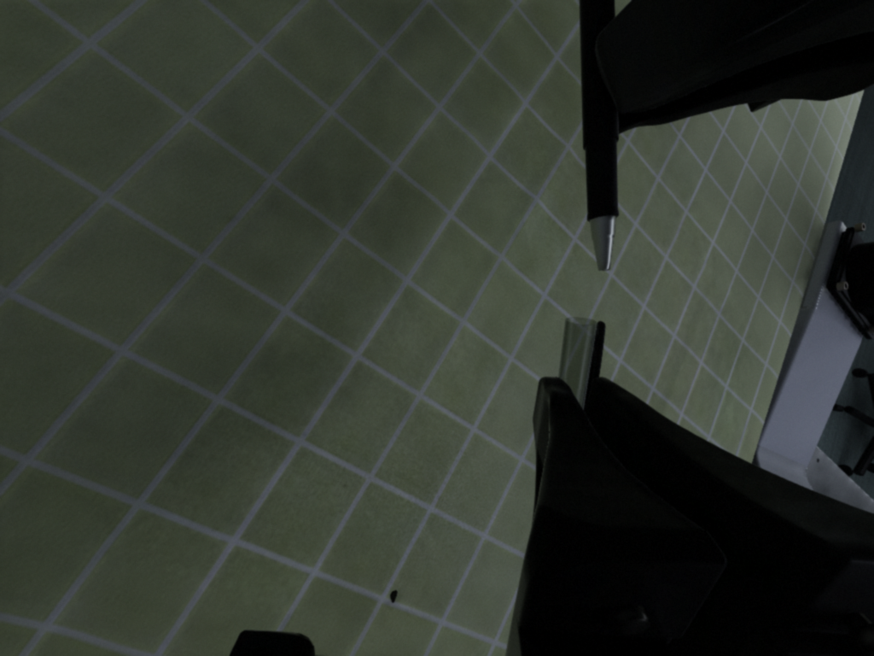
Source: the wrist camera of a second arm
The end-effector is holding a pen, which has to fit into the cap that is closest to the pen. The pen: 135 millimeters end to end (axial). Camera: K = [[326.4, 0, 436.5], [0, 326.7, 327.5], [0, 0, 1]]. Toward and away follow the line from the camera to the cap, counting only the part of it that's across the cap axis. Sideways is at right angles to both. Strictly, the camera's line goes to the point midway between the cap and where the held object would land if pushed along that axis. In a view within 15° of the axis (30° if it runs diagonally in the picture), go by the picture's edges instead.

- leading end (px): [604, 270]
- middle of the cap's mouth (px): [580, 320]
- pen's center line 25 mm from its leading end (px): [601, 185]
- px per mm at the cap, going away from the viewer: 0.7
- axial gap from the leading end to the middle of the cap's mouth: 17 mm
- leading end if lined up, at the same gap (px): [588, 268]
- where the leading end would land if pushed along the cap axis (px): [595, 325]

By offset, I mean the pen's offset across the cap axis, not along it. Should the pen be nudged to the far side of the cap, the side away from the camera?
Yes

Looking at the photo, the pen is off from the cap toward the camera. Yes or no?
Yes

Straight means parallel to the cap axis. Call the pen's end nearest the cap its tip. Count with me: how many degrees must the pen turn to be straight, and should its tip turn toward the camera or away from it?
9 degrees, away from the camera.

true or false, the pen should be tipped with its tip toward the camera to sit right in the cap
false

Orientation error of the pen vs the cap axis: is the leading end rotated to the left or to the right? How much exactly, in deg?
right, 9 degrees

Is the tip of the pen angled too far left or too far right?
Too far right

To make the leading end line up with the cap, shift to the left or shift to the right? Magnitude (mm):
left, 4 mm
